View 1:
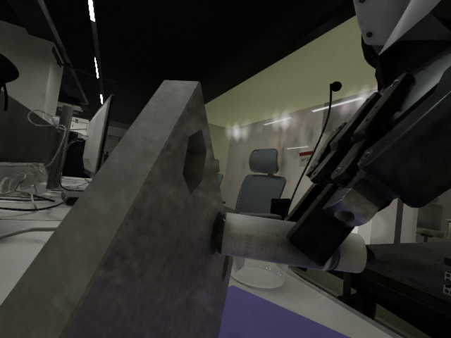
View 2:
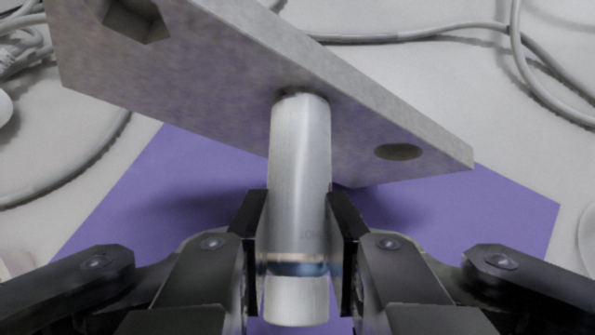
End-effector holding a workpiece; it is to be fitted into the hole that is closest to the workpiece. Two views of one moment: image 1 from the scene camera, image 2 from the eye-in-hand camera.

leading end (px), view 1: [219, 232]
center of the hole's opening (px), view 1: [216, 232]
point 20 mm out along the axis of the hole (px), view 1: [250, 238]
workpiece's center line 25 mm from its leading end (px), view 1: [262, 238]
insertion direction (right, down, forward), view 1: [-0.97, -0.12, 0.21]
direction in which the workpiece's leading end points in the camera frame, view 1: [-0.99, -0.12, 0.09]
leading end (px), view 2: [301, 106]
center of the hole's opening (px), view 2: [301, 103]
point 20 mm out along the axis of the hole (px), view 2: [294, 148]
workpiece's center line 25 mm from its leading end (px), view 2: [299, 164]
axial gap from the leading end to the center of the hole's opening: 1.8 mm
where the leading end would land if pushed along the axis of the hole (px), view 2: [301, 102]
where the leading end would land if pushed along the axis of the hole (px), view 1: [216, 231]
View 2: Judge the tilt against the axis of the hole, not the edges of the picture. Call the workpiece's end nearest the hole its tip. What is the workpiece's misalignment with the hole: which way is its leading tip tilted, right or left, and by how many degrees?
Left, 7 degrees
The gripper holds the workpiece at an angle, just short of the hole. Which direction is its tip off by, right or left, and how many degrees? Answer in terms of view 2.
Left, 7 degrees
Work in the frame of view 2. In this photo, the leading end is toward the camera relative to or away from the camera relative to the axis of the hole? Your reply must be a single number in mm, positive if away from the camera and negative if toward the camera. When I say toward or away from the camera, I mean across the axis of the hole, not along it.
-0.6
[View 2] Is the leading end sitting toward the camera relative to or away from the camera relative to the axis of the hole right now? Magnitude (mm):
0.6 mm toward
